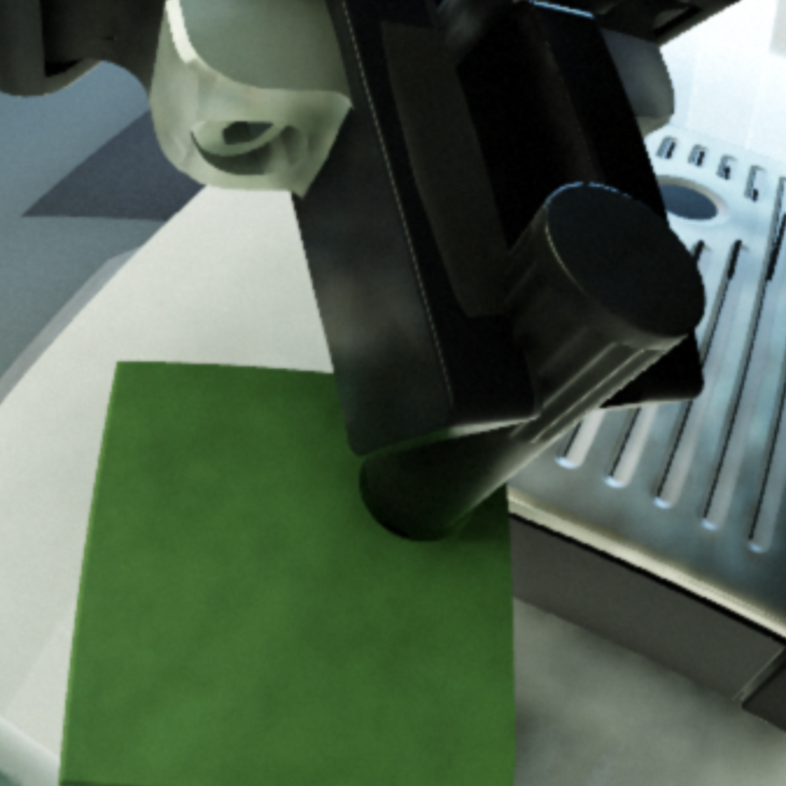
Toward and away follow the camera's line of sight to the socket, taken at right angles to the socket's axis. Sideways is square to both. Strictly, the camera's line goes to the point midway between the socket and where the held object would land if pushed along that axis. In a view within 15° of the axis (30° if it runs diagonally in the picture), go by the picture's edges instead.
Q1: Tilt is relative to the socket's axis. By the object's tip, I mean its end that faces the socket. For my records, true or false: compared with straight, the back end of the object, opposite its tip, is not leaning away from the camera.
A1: True
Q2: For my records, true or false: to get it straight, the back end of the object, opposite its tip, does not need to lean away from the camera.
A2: False
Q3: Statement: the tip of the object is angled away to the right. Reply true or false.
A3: false
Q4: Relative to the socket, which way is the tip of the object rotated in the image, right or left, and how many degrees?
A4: Left, 7 degrees
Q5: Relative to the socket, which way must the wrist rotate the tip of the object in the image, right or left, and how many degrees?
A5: Right, 7 degrees
